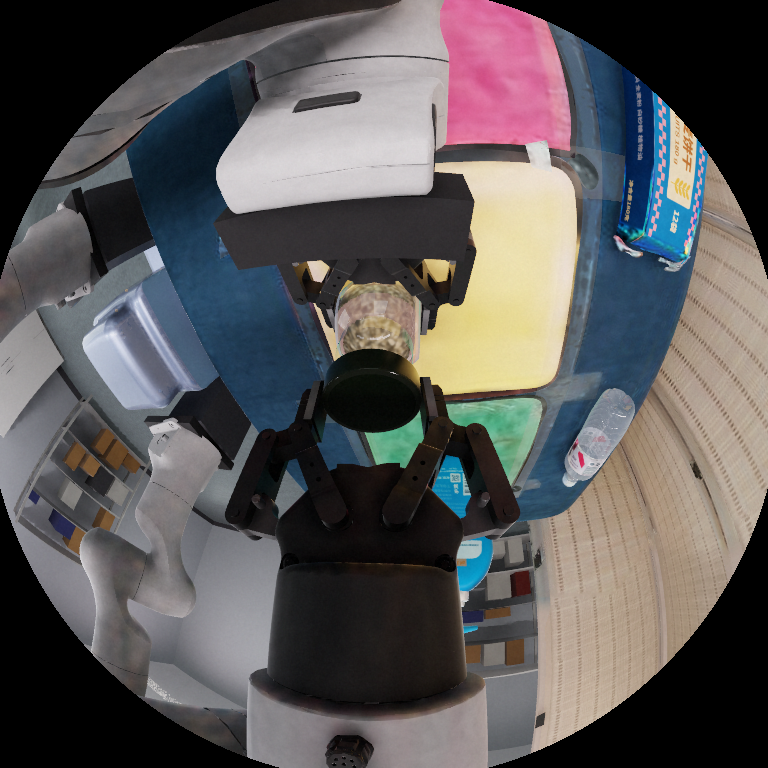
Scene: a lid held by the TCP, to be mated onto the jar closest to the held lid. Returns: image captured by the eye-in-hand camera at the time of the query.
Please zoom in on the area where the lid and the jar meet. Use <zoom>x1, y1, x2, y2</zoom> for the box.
<zoom>300, 300, 470, 470</zoom>
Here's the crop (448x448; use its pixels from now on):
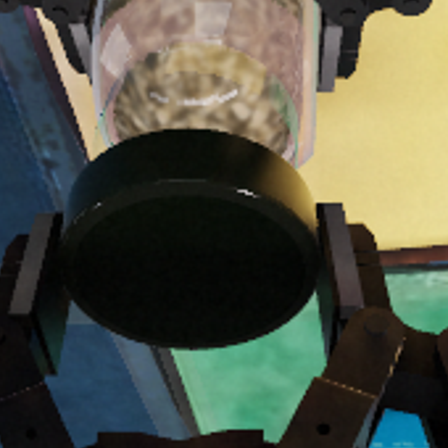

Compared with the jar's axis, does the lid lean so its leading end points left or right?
left

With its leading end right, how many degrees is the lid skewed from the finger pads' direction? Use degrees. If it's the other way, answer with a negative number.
0

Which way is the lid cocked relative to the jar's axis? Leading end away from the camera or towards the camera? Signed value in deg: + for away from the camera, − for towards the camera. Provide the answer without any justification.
-4

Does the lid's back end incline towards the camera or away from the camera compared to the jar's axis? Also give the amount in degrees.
4° away

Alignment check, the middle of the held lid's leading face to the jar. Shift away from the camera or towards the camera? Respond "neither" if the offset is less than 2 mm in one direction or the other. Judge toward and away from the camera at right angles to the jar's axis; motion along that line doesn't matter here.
neither

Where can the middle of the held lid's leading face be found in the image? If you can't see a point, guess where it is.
(190, 224)

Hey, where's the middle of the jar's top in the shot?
(197, 139)

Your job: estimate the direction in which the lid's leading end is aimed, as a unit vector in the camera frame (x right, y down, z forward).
[-0.01, -0.72, 0.69]

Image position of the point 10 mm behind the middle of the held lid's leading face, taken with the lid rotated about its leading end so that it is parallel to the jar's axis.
(185, 251)

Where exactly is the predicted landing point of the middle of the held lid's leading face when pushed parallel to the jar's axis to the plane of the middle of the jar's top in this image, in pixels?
(205, 139)
